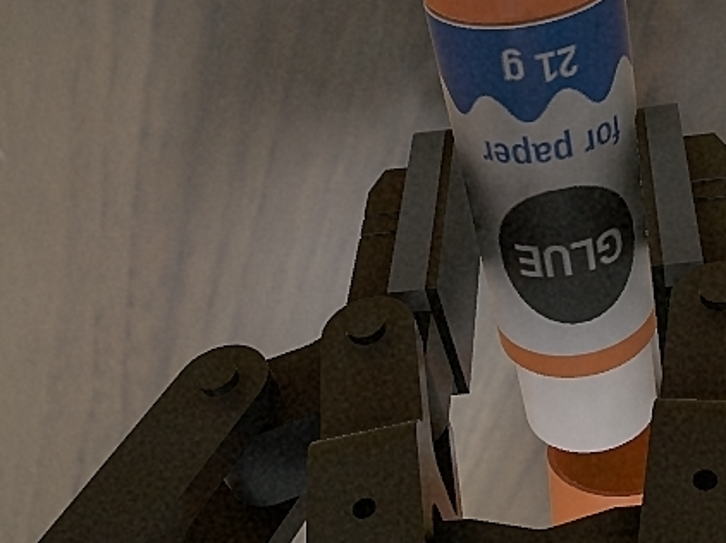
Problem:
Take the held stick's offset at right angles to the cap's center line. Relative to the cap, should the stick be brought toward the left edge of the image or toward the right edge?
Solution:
It should be brought toward the right edge.
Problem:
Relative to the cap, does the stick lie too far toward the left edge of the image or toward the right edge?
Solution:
It lies too far toward the left edge.
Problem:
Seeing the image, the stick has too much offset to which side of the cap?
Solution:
The left
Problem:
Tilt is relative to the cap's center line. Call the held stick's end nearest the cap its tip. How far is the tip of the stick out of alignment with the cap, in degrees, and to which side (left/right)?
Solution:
5 degrees, right
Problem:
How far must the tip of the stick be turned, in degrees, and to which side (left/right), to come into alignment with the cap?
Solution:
5 degrees, left
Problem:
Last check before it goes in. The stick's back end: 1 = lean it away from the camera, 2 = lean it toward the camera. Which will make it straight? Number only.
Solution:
1
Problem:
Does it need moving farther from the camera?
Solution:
Yes.
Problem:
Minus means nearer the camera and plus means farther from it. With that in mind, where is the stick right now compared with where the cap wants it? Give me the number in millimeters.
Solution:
-3 mm
